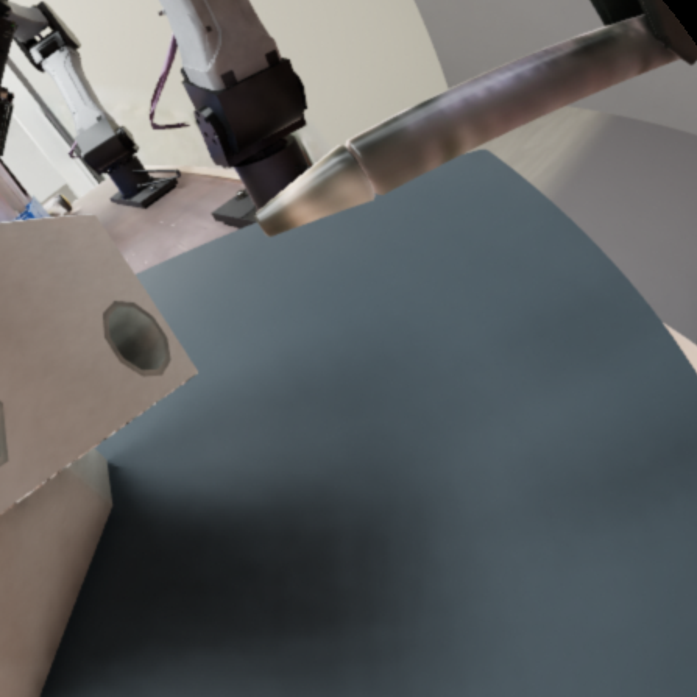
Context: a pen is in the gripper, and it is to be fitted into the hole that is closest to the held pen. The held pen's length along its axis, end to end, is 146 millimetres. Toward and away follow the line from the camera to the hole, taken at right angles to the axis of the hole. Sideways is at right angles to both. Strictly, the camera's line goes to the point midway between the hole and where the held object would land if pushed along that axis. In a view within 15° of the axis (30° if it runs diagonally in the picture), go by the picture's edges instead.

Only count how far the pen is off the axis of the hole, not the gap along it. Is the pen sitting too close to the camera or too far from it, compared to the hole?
Too far
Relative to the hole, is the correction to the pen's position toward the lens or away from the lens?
Toward the lens
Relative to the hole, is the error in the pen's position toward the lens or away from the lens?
Away from the lens
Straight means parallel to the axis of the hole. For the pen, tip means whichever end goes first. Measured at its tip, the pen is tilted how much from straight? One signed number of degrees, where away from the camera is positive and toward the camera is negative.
-9°
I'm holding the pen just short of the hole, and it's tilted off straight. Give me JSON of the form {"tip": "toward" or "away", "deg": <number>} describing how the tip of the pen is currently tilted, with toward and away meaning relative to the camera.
{"tip": "toward", "deg": 9}
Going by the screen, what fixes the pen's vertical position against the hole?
Bring it lower
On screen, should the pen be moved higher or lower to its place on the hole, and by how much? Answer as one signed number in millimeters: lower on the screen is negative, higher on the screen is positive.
-2.6 mm
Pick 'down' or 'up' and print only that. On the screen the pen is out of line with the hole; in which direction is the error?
up
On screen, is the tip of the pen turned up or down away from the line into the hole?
up
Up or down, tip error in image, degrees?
Up 5°
